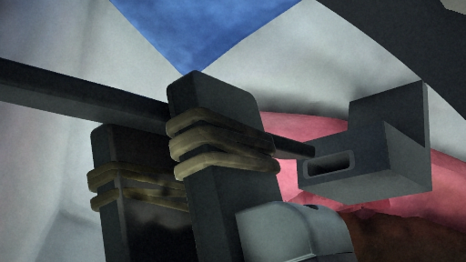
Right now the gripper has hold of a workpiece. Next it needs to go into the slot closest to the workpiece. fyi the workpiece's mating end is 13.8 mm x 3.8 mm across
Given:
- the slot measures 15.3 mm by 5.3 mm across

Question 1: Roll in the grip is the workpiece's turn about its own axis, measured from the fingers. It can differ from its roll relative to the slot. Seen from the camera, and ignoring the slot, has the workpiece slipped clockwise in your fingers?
Yes

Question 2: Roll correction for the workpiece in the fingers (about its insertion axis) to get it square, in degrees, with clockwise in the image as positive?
-20°

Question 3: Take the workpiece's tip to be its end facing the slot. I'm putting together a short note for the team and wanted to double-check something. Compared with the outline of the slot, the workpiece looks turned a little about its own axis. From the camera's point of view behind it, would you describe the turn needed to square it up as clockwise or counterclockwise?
Counterclockwise

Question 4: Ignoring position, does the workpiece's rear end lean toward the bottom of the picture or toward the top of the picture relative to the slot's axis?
Down

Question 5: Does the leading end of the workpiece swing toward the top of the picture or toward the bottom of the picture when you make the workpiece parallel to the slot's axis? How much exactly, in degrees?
5 degrees down

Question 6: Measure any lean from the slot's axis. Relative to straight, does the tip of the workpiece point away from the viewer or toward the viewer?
away

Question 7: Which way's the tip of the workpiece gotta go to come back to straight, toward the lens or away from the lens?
Toward

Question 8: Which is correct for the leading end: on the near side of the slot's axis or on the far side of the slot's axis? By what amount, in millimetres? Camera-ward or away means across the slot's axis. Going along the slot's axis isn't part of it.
0.5 mm to the far side

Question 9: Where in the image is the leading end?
(300, 153)

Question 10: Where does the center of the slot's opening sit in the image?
(327, 164)

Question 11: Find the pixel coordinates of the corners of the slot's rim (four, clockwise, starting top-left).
(306, 161), (348, 151), (350, 167), (307, 177)

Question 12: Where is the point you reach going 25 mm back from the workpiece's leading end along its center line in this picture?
(252, 141)

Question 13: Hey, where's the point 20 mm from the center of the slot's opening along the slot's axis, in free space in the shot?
(293, 150)

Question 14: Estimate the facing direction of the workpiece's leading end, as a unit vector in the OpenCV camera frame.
[0.61, 0.16, 0.77]

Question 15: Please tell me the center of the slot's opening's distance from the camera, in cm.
16.2 cm

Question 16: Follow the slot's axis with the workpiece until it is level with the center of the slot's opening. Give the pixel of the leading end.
(326, 164)

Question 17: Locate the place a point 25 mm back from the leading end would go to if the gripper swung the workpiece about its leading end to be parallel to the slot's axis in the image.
(249, 131)

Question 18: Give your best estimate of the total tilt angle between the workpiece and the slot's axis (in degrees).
7
